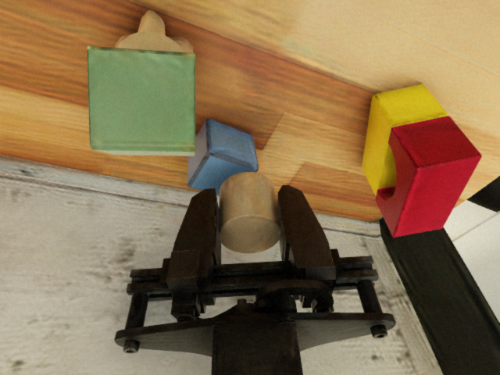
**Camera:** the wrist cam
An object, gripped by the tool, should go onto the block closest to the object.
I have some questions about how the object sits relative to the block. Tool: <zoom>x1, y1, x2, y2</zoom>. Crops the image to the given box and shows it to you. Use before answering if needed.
<zoom>130, 90, 330, 290</zoom>
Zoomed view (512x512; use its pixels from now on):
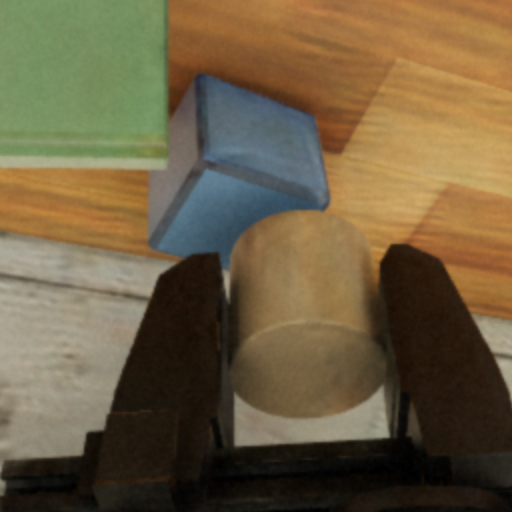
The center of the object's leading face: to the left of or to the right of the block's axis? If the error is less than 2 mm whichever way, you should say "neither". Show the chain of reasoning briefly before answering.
Leading end at (301, 261), block at (238, 227)
Gap along the axis ≈ 9.9 mm
Pushed straight on, it lands at (296, 226)
Its miss has a component of 57.4 px to the right
Scale that way ≈ 4.72 px/mm
Offset = 57.4 / 4.72 = 12.2 mm
So: right
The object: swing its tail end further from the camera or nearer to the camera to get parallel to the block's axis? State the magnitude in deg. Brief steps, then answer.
If it were straight, the object would be seen about 50° from end-on
It's seen about 45° from end-on
Its tail end leans 50 - 45 = 5° nearer to the camera, so its leading end points further from the camera
So: further, 5 degrees
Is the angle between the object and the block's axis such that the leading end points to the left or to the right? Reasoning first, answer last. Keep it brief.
Leading end at (301, 261)
20 mm back along its center line: (305, 336)
If it were straight, that would be at (313, 341)
The difference has a component of 7.0 px to the left
At about 5.29 px/mm, that's 7.0 / 5.29 = 1.3 mm
Its tail end leans asin(1.3 / 20) = 4° that way, so its leading end points to the right
So: right
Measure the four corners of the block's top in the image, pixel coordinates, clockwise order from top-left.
(200, 159), (333, 201), (271, 283), (146, 252)
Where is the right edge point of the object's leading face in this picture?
(372, 256)
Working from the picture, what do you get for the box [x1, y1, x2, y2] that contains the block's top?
[146, 159, 333, 283]
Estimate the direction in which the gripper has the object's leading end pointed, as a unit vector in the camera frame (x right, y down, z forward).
[-0.05, -0.70, 0.71]
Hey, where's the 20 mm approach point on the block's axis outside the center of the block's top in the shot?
(245, 302)
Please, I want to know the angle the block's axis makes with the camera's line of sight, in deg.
47 degrees
